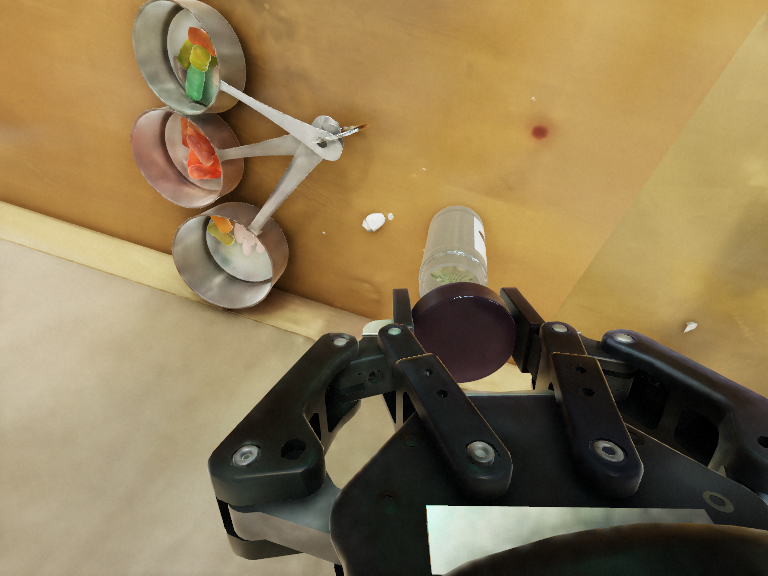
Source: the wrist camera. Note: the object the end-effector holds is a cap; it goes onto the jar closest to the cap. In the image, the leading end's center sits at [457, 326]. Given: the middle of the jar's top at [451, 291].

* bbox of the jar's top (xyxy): [419, 263, 485, 316]
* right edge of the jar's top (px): [485, 293]
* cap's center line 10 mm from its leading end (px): [461, 340]
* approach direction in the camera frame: [0.19, -0.55, 0.81]
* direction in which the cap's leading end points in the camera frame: [0.01, -0.48, 0.88]
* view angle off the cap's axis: 36°
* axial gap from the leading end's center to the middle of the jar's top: 5.41 cm
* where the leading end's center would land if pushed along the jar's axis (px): [460, 264]
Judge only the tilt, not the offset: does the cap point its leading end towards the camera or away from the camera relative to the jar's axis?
away
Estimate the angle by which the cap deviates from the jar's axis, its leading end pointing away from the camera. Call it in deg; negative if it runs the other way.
5
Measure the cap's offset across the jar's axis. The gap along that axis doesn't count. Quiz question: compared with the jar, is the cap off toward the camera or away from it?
Toward it
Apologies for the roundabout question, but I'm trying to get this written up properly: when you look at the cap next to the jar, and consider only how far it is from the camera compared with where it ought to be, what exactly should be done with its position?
Move it farther from the camera
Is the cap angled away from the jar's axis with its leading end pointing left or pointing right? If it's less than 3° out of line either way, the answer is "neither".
left
